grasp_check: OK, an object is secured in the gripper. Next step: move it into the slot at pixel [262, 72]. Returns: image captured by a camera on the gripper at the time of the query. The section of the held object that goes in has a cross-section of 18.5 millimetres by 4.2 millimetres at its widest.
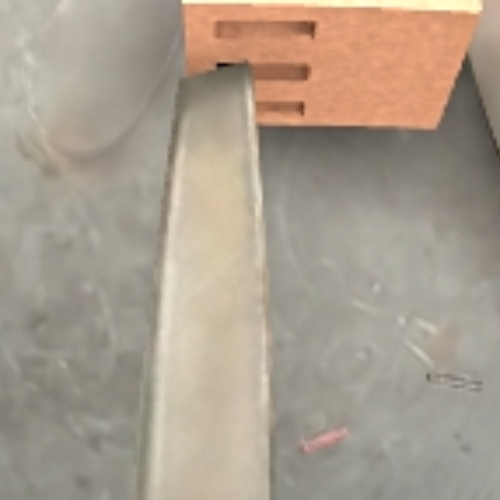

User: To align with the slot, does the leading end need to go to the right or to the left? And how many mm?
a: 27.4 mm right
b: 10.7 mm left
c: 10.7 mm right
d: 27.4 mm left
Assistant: c
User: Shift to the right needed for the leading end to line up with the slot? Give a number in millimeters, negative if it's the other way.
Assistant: 10.7
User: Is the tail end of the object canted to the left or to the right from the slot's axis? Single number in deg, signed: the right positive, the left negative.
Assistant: 0.2
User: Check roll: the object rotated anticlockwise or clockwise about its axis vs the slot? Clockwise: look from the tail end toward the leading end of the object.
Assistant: anticlockwise
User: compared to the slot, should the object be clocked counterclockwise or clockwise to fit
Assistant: clockwise
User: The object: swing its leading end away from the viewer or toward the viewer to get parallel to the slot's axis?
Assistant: toward
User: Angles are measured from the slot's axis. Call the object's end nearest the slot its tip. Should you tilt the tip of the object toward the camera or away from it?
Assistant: toward
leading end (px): (215,75)
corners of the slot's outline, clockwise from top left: (215,63), (311,64), (308,82), (216,80)
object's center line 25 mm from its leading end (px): (213,153)
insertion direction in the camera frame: [0.05, -0.92, 0.39]
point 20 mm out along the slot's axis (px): (264,148)
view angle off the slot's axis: 54.5°
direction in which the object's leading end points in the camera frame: [0.06, -0.78, 0.62]
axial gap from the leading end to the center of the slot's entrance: 2.5 mm
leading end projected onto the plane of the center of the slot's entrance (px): (215,66)
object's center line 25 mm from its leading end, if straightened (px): (214,173)
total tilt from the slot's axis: 15.4°
